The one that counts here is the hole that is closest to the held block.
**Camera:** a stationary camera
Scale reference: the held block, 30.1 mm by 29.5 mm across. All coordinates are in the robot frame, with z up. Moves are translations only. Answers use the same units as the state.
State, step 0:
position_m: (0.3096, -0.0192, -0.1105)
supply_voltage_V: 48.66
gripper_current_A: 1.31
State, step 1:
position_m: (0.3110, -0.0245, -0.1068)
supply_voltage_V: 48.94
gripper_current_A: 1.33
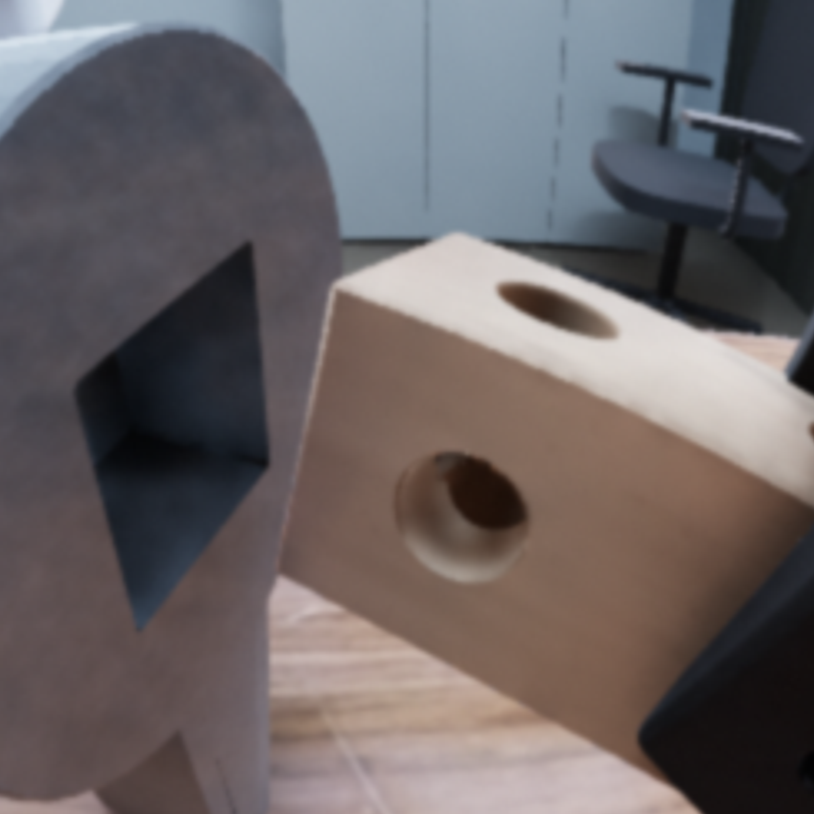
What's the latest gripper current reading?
1.33 A

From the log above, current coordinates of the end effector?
(0.3110, -0.0245, -0.1068)
